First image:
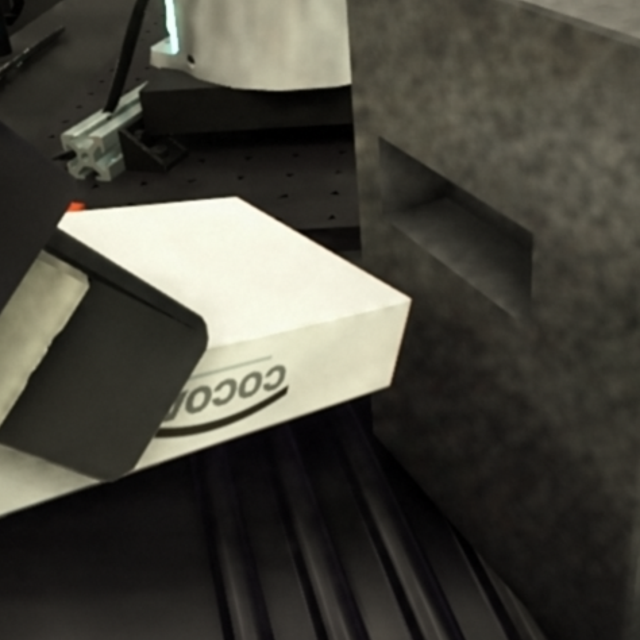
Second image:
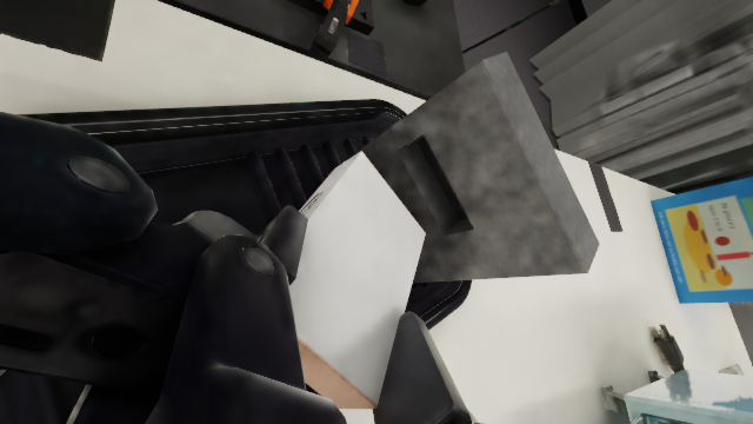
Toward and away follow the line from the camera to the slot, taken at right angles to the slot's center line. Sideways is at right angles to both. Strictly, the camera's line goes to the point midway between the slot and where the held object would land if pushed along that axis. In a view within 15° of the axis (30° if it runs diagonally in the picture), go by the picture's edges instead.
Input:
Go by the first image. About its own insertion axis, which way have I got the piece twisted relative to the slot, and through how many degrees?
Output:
Clockwise, through 2 degrees.
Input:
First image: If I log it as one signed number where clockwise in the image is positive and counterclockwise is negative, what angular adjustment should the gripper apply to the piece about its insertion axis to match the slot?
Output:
-2°
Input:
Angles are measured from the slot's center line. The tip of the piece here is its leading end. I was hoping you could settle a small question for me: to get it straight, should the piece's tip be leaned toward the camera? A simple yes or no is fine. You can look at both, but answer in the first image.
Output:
Yes
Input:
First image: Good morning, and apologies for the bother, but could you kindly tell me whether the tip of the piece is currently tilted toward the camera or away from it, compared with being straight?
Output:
Away
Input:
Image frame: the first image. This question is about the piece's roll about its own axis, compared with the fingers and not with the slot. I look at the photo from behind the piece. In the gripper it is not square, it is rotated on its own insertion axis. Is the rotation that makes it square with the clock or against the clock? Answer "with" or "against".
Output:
against
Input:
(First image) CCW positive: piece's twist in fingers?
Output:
-6°
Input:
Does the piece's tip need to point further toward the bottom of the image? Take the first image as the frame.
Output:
No
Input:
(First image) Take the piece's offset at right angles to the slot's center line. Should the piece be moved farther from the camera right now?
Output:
No
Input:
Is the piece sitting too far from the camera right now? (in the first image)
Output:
Yes
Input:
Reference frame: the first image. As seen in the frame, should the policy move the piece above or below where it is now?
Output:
Above
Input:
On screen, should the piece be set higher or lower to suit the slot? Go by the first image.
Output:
higher
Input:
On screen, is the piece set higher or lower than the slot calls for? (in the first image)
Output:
lower
